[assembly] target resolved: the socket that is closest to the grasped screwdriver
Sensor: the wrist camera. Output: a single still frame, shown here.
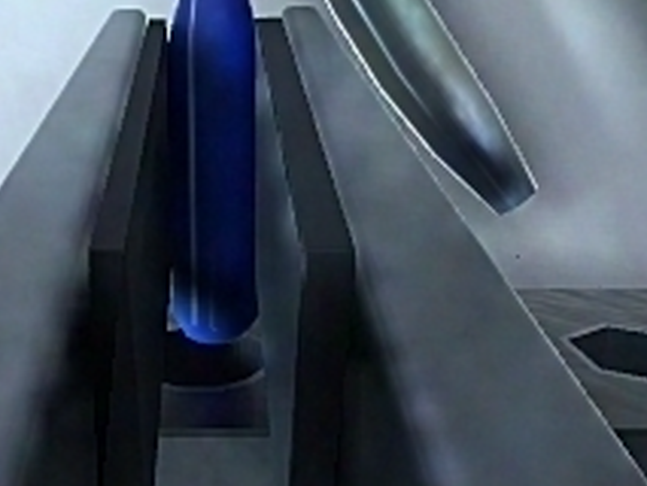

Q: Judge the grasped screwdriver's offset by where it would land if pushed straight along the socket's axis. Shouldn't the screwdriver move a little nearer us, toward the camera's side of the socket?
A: Yes

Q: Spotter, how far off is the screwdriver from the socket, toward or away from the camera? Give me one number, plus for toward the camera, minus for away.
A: -5.4 mm

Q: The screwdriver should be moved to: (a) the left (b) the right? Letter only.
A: a

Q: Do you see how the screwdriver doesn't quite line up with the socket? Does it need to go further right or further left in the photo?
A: It needs to go further left.

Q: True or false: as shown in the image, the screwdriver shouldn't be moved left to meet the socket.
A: False
